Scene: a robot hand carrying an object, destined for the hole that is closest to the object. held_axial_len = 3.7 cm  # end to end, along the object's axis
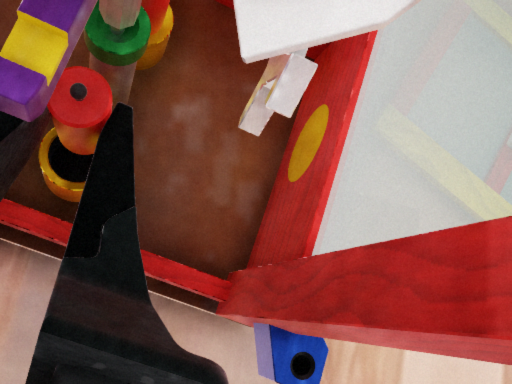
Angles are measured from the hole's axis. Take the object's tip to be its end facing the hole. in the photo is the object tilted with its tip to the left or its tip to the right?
right
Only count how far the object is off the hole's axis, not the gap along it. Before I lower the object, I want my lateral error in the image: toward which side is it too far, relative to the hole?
The right.
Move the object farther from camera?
No
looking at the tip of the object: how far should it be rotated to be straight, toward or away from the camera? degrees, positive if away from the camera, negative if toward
-4.0°
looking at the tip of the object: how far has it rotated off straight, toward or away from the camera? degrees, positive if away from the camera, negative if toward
+4.0°
